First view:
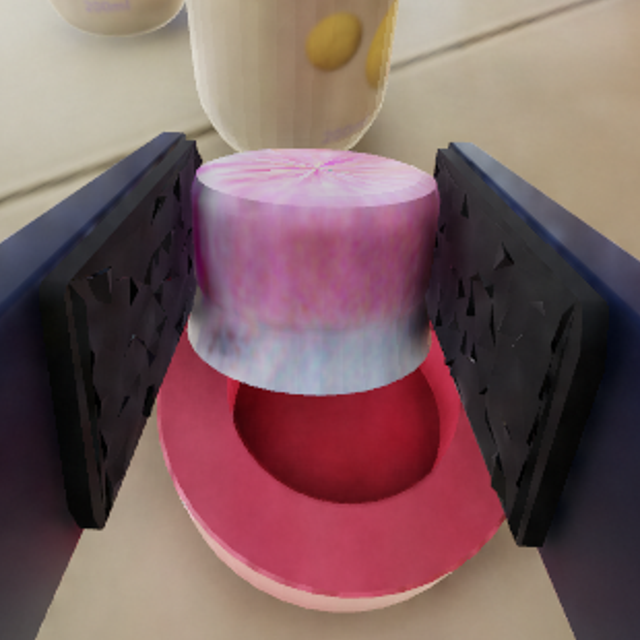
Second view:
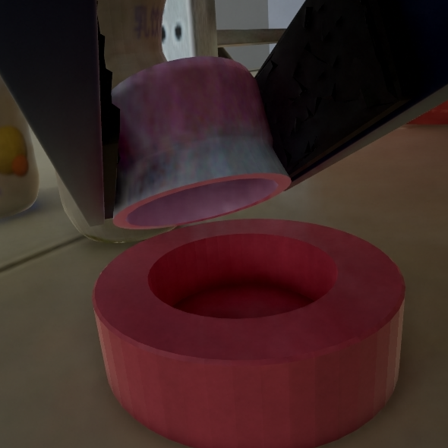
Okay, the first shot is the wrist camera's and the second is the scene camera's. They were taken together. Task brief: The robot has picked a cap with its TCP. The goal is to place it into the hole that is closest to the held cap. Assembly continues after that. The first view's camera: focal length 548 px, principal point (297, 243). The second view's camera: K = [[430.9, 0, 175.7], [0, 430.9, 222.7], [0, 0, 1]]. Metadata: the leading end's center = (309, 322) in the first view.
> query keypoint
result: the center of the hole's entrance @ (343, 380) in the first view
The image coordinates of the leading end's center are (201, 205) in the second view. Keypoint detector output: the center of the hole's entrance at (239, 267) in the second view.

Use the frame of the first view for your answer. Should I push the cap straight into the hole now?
No. Swing the cap's upper end 4° right and 30° towards the camera, pivoting on its leading end. Shift the cap 7.0 mm right and 1.7 mm towards the camera. Then guide it straight in.
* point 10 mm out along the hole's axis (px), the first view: (348, 353)
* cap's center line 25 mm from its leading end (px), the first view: (316, 170)
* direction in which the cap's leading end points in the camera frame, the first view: [-0.04, 0.94, 0.35]
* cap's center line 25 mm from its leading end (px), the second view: (177, 100)
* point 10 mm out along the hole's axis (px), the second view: (236, 226)
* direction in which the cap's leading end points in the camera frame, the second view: [0.21, 0.96, -0.18]
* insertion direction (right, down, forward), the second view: [0.11, 0.94, 0.33]
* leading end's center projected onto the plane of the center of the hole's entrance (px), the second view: (207, 269)
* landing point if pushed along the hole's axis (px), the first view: (306, 365)
